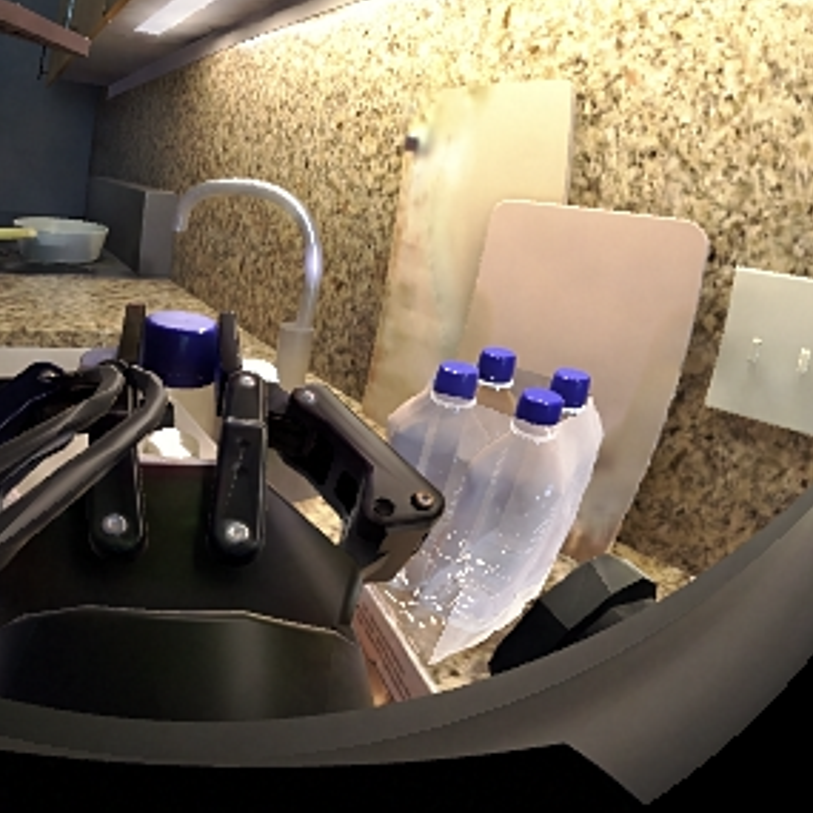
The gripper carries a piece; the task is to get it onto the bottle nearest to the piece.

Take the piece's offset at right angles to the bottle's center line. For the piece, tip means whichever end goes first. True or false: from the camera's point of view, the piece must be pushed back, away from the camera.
True

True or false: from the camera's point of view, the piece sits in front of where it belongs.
True
